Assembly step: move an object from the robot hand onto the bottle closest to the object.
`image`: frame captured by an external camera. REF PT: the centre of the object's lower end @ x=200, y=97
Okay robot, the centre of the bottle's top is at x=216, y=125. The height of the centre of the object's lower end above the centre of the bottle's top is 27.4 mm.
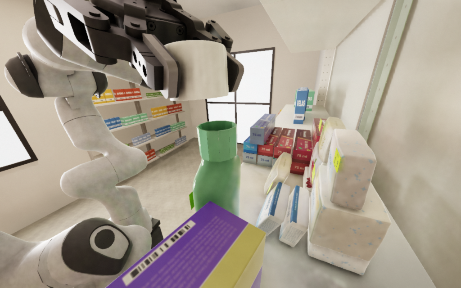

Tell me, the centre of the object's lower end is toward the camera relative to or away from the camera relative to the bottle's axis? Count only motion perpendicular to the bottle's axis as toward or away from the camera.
toward
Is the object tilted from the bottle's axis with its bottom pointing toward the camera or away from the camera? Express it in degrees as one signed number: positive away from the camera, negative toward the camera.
-1
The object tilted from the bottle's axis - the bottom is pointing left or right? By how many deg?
right, 1°
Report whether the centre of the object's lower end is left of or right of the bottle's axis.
left
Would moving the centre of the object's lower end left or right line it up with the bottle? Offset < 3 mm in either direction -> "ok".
right
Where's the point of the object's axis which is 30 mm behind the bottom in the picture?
x=194, y=51
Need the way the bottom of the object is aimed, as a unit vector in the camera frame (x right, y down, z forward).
[0.06, 0.93, 0.36]
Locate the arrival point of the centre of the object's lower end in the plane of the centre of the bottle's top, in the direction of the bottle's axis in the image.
x=204, y=132
